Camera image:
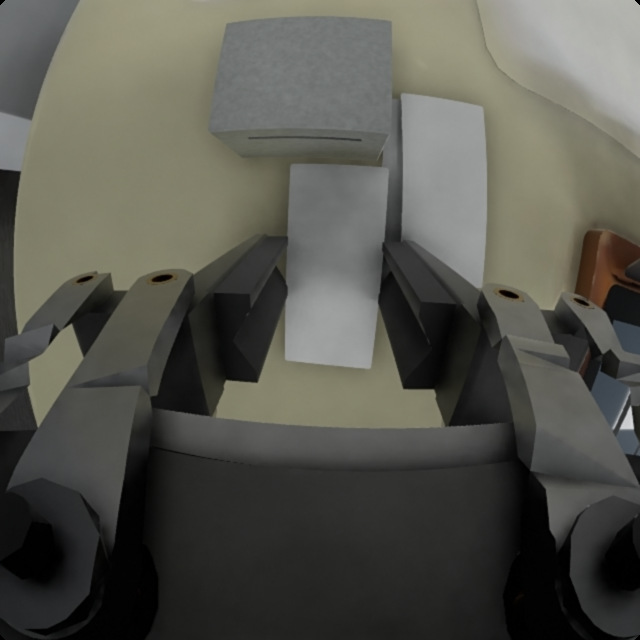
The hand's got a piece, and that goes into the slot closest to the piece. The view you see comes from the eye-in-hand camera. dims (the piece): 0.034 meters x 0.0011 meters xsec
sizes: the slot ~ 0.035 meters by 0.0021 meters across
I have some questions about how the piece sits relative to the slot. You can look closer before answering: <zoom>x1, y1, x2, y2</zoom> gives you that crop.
<zoom>150, 100, 470, 420</zoom>
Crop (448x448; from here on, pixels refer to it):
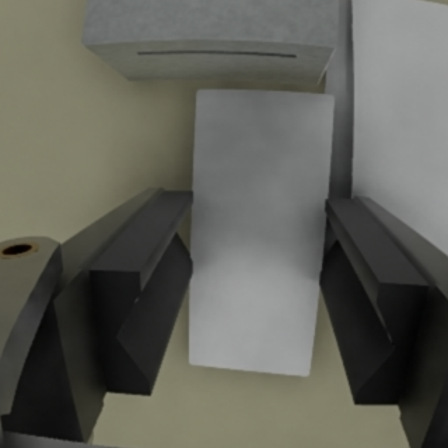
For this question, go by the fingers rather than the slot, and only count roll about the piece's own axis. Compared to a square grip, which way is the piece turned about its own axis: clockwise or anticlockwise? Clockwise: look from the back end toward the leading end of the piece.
Anticlockwise
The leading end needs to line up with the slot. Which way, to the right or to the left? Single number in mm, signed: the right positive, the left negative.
-12.0
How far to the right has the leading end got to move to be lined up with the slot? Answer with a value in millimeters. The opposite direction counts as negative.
-12.0
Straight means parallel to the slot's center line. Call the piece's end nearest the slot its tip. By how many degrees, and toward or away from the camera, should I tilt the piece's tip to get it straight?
3 degrees, away from the camera.
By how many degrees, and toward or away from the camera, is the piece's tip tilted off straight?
3 degrees, toward the camera.
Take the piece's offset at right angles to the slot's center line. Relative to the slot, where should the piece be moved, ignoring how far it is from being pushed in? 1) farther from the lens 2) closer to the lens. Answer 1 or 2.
2
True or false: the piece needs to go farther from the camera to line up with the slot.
False
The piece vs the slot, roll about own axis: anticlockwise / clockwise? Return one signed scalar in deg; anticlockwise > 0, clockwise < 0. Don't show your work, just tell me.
4
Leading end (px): (265, 90)
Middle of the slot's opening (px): (215, 52)
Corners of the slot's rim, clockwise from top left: (135, 52), (297, 55), (296, 57), (138, 55)
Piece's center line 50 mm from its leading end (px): (253, 285)
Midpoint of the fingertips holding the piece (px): (257, 234)
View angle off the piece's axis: 79 degrees
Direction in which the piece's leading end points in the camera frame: [0.05, -0.95, -0.31]
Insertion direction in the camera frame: [0.06, -0.96, -0.26]
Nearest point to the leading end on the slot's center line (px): (213, 72)
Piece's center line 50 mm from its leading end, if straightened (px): (252, 288)
